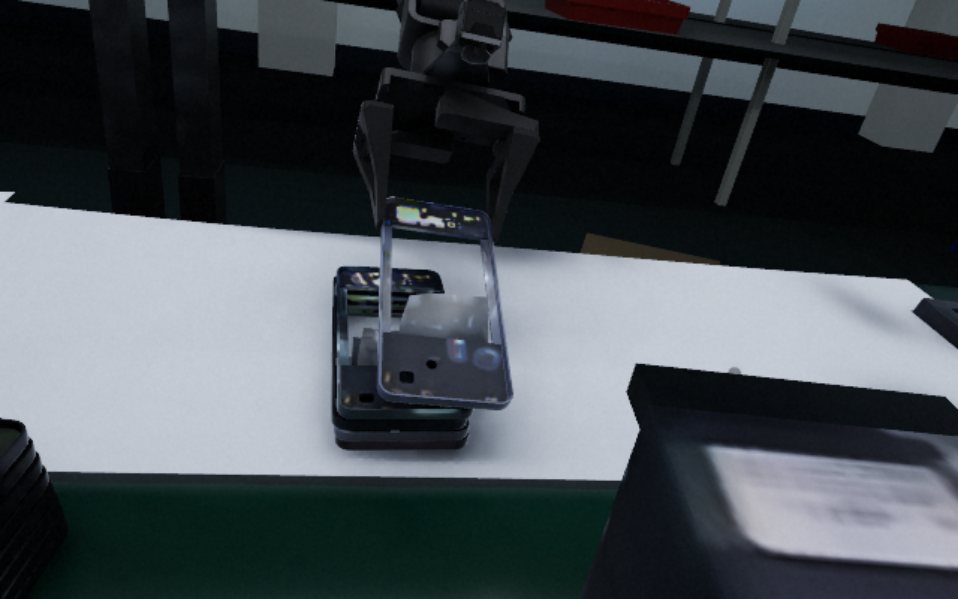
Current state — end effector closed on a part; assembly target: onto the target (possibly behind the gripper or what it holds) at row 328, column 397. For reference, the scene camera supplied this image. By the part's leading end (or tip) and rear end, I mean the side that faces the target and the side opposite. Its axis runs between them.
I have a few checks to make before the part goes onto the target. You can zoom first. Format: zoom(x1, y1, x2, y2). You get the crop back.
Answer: zoom(250, 140, 670, 560)
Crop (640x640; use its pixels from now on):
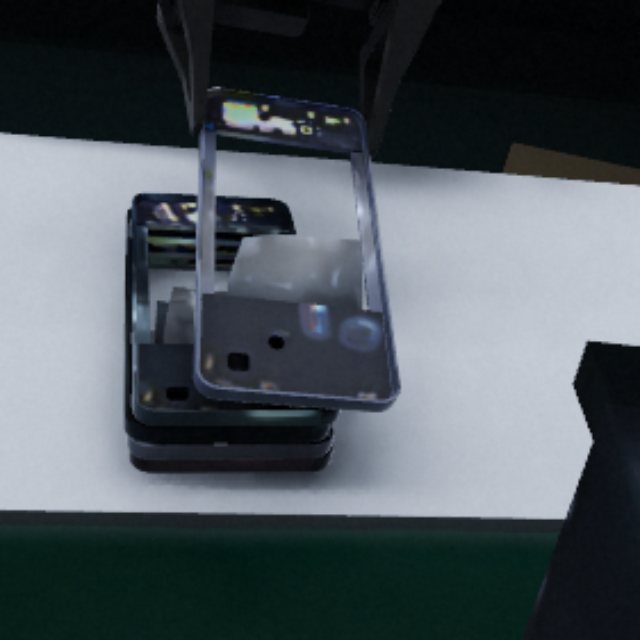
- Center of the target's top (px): x=224, y=288
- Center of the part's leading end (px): x=288, y=239
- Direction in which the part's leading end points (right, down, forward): [-0.26, 0.66, 0.71]
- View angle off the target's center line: 57.1°
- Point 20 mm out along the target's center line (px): x=228, y=248
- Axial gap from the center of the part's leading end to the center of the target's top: 27.9 mm
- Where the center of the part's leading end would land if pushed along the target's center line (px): x=280, y=294
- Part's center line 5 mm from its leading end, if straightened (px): x=290, y=228
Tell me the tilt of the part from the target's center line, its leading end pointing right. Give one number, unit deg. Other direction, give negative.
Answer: -6.4
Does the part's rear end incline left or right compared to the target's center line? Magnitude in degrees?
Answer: 6.4° right
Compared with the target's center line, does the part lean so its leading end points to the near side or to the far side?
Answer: Far side
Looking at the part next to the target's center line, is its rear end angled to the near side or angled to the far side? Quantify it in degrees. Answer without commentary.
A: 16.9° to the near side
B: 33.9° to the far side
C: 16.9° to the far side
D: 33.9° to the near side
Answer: A
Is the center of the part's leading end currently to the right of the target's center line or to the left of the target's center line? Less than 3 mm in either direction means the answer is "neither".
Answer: Right
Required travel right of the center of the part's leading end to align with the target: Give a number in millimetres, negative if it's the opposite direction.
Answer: -24.3
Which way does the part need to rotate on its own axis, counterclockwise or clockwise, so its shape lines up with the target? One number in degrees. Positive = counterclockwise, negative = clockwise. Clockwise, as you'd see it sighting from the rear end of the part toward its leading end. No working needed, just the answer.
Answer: 2.3
